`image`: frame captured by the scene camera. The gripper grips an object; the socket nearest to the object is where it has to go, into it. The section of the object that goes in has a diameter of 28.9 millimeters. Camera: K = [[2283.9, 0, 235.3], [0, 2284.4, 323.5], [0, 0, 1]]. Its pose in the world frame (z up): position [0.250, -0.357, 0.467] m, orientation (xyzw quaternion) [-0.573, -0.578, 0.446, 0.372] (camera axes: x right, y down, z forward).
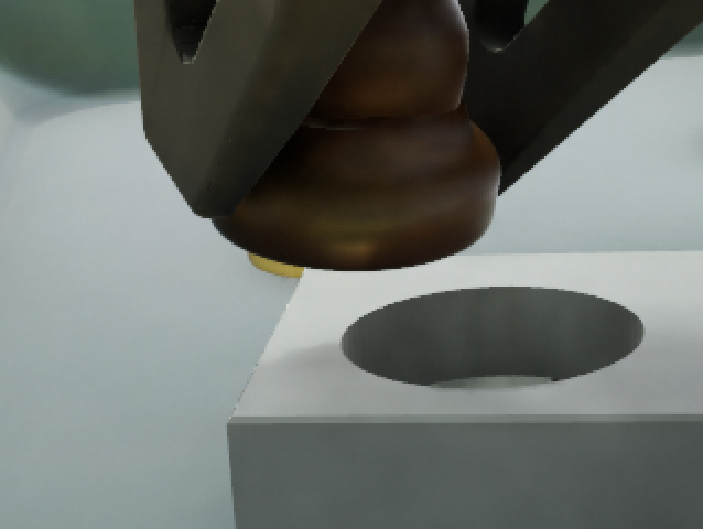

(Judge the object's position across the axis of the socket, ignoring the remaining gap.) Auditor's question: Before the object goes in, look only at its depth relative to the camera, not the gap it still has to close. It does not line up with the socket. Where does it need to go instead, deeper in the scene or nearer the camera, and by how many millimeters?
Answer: Deeper in the scene, 8.5 mm
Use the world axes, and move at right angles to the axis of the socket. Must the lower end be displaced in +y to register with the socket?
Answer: yes
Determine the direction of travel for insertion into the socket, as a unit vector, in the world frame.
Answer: [0.00, 0.00, -1.00]
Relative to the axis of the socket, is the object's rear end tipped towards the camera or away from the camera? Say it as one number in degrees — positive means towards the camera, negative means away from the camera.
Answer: 7
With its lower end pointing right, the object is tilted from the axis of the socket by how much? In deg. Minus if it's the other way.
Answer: -5
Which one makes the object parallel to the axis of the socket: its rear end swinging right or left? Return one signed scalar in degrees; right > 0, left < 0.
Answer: -5
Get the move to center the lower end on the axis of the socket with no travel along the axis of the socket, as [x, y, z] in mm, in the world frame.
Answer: [-8.6, 13.4, 0.0]
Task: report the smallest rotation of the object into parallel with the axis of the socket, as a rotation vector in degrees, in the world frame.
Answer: [5, -7, 0]
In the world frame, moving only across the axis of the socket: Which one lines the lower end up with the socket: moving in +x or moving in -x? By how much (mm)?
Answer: -x, 8.6 mm
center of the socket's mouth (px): [491, 334]
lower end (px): [349, 215]
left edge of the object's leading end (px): [206, 212]
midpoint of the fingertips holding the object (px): [320, 173]
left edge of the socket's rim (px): [340, 342]
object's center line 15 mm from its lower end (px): [353, 69]
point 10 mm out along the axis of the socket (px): [486, 242]
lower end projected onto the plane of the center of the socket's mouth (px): [360, 370]
